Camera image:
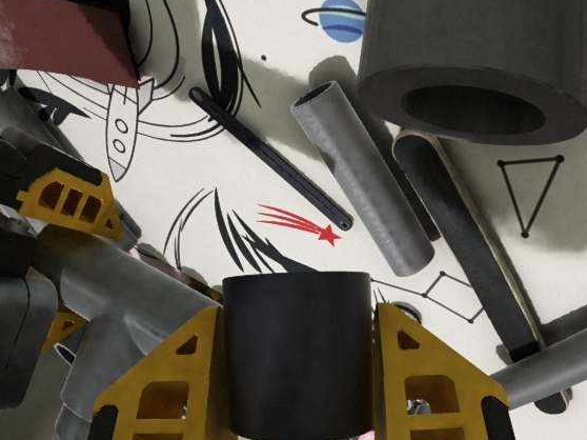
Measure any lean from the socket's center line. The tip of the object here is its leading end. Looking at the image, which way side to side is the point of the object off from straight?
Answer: Left
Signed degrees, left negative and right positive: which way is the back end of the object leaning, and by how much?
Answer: +11°
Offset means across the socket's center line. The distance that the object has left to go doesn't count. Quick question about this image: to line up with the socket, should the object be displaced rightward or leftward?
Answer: It should be displaced rightward.
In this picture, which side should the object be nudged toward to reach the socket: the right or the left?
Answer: It should be nudged toward the right.
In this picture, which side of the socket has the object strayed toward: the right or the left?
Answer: It has strayed toward the left.
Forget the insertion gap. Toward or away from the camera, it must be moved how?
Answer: Away from the camera
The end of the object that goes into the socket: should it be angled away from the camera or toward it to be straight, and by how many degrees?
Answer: Toward the camera, 3°
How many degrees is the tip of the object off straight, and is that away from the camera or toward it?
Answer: 3°, away from the camera
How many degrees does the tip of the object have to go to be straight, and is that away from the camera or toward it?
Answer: 3°, toward the camera
